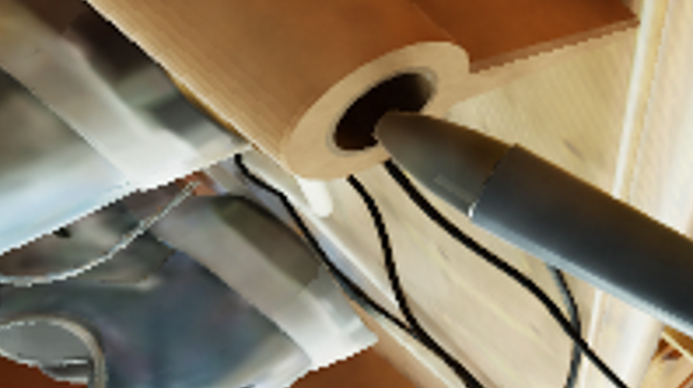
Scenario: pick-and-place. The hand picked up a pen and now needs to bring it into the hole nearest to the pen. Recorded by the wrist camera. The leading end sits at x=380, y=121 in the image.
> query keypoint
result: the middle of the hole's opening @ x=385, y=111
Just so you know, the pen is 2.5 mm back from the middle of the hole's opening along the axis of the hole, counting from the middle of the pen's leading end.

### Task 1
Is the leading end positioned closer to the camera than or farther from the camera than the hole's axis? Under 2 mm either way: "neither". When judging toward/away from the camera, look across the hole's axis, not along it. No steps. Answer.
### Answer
closer
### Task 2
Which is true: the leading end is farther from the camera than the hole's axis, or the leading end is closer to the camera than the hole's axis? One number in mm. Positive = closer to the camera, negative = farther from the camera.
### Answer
4
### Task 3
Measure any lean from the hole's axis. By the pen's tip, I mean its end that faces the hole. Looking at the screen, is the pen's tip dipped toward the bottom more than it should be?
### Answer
Yes
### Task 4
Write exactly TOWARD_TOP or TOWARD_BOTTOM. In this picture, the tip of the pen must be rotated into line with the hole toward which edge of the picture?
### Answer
TOWARD_TOP
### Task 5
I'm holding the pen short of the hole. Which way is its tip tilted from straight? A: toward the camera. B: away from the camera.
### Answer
A
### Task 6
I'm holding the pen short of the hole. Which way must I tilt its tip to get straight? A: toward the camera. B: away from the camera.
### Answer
B
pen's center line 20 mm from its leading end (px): x=561, y=217
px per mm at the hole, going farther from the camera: 4.5
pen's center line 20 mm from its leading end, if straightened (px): x=526, y=248
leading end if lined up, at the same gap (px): x=402, y=127
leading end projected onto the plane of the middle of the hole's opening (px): x=362, y=105
